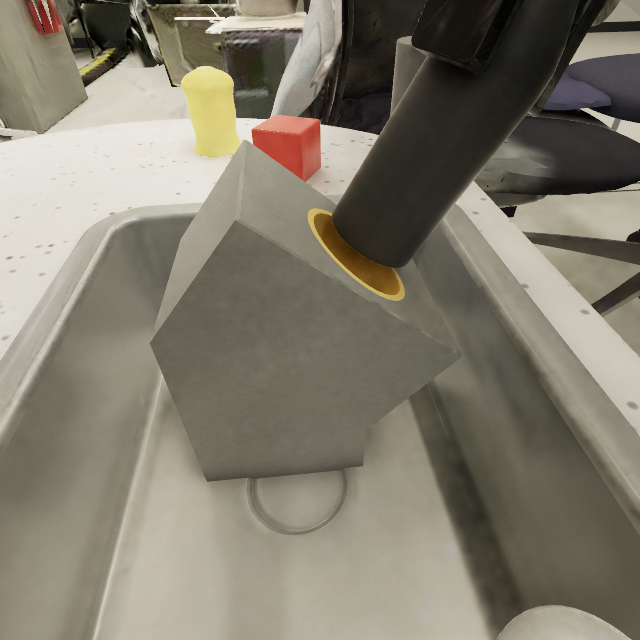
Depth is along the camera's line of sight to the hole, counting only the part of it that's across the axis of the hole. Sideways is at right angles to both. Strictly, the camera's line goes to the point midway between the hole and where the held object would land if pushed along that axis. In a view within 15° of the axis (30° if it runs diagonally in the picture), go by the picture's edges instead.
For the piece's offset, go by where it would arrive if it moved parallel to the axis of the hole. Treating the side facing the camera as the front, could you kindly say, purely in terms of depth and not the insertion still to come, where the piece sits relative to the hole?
Behind it

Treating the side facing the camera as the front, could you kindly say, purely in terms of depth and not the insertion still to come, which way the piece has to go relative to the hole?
Toward the front

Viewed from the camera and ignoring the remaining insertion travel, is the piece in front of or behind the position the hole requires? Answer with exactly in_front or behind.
behind

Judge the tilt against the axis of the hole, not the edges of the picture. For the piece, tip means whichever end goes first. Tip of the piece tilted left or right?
Right

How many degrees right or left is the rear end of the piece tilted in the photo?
7° left.

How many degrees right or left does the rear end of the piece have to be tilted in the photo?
7° right.

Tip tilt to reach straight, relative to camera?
8° toward the camera.
